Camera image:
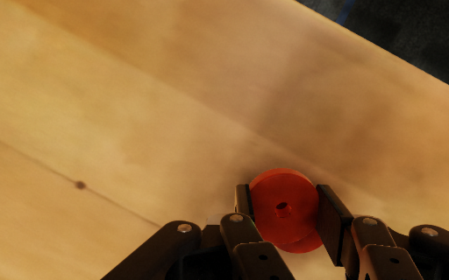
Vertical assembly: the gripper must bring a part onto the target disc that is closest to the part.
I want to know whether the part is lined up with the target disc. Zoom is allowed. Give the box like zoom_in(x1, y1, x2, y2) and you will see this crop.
zoom_in(230, 90, 420, 280)
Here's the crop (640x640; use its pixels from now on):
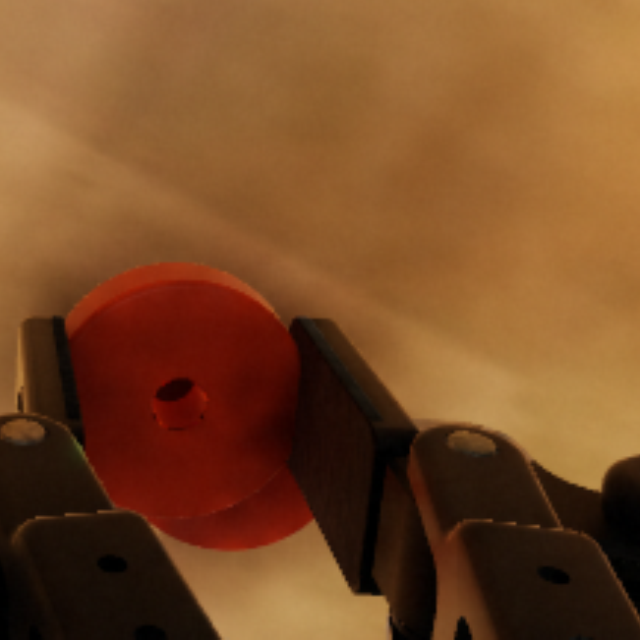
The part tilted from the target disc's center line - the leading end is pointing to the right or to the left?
left
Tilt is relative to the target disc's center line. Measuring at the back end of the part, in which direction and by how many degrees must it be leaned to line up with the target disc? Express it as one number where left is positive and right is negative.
+5°
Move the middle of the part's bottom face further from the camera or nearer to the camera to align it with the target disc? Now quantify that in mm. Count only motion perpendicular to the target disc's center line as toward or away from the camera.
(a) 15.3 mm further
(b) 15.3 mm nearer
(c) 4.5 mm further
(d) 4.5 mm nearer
a
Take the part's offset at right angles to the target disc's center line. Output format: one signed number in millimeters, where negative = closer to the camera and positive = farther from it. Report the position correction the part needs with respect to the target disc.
15.3
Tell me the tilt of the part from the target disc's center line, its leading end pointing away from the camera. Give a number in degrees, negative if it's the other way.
-2
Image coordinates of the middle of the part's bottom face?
(169, 377)
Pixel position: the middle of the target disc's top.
(228, 446)
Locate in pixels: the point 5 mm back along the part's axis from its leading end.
(174, 391)
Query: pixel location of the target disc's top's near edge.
(206, 335)
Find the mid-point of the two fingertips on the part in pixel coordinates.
(171, 374)
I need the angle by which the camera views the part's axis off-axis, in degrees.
26°
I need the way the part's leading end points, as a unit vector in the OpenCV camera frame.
[0.00, -0.24, 0.97]
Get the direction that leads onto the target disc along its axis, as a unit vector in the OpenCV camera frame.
[0.10, -0.22, 0.97]
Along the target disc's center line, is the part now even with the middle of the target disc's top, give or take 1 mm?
no
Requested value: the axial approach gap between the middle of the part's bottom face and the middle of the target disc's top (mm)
5.4 mm
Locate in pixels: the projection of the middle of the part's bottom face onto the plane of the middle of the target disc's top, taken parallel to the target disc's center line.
(166, 363)
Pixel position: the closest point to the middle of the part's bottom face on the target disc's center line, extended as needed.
(232, 462)
